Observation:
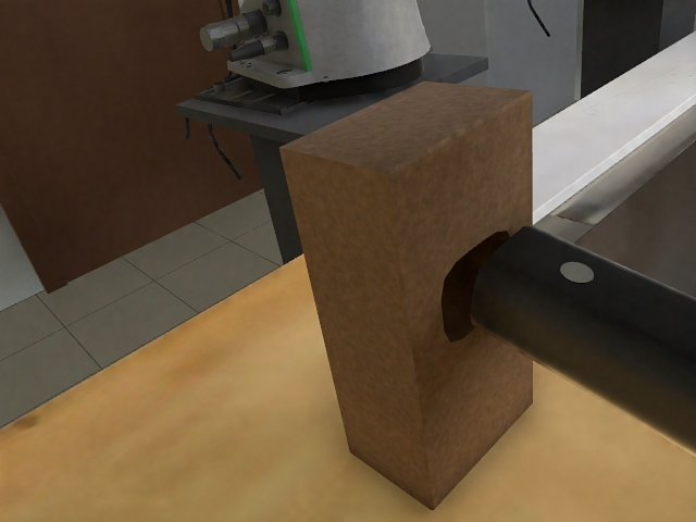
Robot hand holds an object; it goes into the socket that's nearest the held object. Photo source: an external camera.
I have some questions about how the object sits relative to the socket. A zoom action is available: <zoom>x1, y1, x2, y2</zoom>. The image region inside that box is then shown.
<zoom>276, 60, 696, 480</zoom>
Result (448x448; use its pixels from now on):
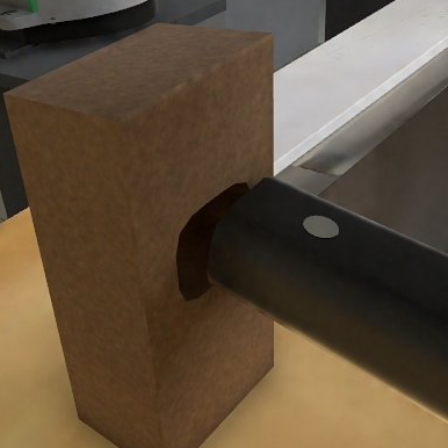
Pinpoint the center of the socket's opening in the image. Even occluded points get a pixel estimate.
[216, 240]
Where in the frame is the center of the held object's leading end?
[238, 227]
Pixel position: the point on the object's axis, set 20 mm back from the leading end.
[320, 269]
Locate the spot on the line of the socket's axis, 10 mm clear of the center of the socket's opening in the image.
[256, 254]
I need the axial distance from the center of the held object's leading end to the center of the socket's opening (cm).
0.15
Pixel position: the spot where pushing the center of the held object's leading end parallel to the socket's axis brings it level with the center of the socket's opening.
[232, 225]
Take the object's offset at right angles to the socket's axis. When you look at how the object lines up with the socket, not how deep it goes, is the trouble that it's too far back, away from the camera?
Yes
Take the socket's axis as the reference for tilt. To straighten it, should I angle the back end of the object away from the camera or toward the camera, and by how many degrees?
Toward the camera, 6.5 degrees
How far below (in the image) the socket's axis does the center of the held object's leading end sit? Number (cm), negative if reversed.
-0.43
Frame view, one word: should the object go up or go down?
down
